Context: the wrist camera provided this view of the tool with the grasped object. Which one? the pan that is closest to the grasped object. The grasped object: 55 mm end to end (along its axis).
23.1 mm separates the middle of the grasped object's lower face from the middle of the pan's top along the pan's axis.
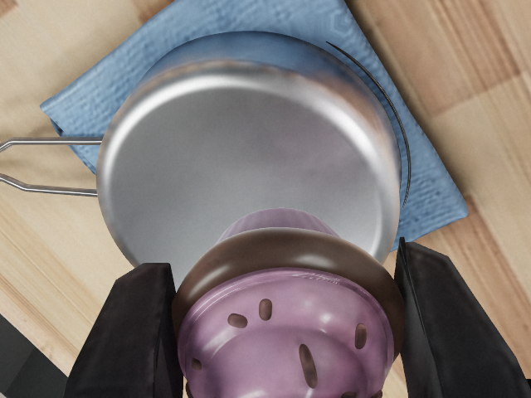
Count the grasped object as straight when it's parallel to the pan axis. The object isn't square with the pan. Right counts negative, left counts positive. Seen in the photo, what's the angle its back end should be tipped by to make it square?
12°
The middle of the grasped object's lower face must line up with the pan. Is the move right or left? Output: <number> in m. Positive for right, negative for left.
-0.0125
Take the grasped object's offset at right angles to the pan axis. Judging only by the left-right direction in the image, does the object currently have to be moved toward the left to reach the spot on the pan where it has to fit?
Yes
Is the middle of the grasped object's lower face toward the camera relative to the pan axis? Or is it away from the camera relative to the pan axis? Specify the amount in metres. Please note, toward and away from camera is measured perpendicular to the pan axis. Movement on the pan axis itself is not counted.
Toward, 0.0087 m
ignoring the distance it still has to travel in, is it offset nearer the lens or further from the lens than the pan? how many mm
nearer the lens, 8.7 mm
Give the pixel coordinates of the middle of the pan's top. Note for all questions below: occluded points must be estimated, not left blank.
(239, 215)
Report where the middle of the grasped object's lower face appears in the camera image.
(276, 253)
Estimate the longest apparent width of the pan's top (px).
297 px
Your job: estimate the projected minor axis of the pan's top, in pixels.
240 px
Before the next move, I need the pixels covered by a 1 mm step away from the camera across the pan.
2.8
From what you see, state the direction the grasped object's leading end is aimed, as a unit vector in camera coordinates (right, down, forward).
[-0.05, -0.57, 0.82]
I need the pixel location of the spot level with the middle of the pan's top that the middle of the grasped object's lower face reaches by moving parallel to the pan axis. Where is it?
(288, 203)
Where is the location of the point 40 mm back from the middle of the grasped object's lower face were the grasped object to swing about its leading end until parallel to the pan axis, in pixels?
(247, 378)
